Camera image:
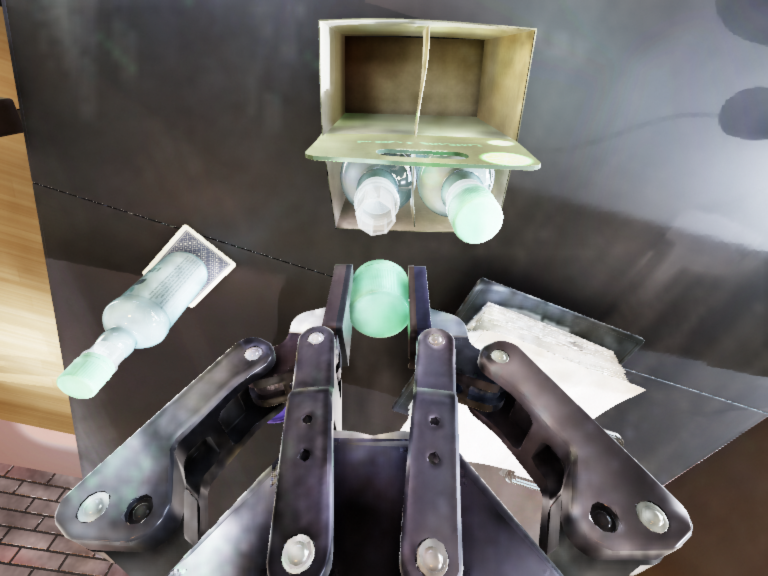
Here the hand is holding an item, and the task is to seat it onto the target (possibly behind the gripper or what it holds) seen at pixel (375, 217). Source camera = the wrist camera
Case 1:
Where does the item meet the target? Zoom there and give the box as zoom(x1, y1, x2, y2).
zoom(320, 170, 480, 330)
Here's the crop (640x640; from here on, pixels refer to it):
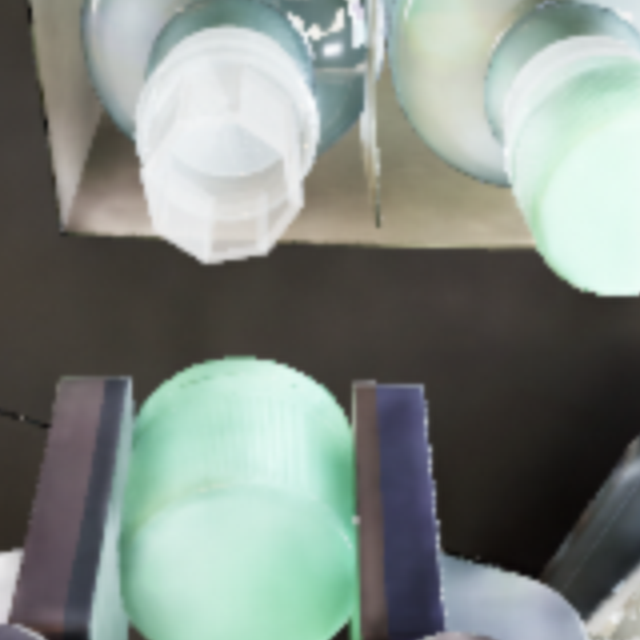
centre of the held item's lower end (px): (241, 453)
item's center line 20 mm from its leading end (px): (237, 567)
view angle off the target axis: 22°
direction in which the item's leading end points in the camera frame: [0.01, -0.58, 0.81]
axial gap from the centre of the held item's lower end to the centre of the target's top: 35.2 mm
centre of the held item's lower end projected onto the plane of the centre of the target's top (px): (246, 310)
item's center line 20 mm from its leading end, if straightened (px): (238, 561)
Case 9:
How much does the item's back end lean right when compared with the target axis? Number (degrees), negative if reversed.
0
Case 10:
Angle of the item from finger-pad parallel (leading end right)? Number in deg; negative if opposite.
0
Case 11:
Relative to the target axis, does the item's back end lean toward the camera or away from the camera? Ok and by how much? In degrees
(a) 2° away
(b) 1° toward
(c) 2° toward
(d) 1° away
a
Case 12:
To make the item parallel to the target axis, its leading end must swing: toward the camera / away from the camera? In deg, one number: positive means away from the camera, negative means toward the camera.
2
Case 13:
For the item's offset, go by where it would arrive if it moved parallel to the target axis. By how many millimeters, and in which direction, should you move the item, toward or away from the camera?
16.6 mm toward the camera
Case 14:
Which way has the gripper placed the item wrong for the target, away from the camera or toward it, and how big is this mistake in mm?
Away from the camera, 16.6 mm.
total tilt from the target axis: 2°
